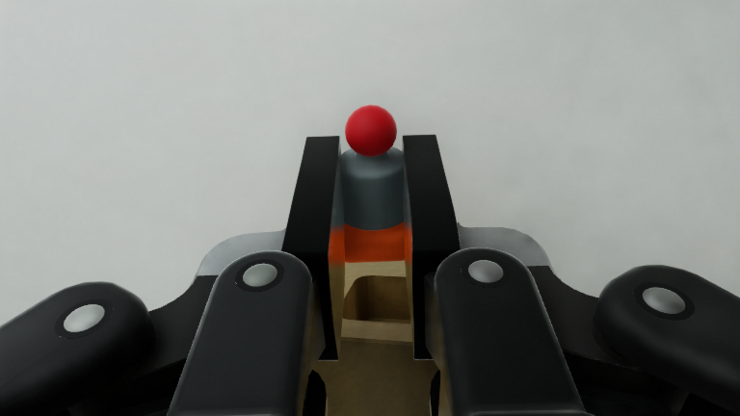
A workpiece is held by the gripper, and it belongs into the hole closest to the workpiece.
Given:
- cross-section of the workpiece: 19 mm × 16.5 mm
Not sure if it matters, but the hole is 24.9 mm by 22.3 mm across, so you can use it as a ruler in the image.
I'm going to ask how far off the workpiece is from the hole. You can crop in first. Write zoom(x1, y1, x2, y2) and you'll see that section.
zoom(240, 86, 570, 416)
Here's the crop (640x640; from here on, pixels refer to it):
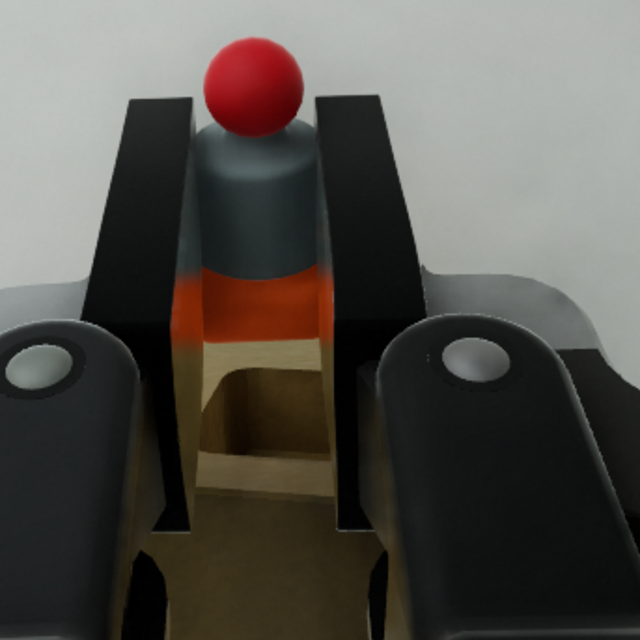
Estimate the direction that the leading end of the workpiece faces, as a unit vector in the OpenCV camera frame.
[0.04, 0.83, 0.55]
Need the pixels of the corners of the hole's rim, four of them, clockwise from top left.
(229, 366), (395, 374), (382, 464), (178, 451)
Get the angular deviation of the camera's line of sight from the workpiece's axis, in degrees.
53°
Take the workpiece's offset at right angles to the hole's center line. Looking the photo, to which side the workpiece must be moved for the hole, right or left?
Right
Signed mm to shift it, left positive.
-3.7 mm
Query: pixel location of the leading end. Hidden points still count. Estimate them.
(261, 298)
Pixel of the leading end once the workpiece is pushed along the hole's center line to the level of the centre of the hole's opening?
(265, 421)
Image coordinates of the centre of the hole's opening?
(296, 409)
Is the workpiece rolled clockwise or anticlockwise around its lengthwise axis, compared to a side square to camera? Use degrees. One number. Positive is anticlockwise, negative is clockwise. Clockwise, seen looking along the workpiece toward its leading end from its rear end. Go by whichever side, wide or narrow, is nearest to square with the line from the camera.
0
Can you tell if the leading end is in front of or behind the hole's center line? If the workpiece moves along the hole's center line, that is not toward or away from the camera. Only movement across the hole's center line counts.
In front
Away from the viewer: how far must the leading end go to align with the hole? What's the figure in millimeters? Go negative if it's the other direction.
3.0
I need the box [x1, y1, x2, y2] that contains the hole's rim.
[178, 366, 395, 464]
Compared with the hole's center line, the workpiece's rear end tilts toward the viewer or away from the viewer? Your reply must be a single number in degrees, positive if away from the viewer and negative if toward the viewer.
-19
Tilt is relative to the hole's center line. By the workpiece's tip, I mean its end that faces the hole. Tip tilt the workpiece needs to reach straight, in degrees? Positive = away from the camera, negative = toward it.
-19°
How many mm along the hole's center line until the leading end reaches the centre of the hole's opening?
15.1 mm
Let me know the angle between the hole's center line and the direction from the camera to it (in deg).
65°
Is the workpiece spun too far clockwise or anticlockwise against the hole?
anticlockwise
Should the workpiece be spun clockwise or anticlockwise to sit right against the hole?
clockwise
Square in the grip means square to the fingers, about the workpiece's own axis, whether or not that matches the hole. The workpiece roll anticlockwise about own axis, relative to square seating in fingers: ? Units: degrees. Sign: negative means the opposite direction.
1
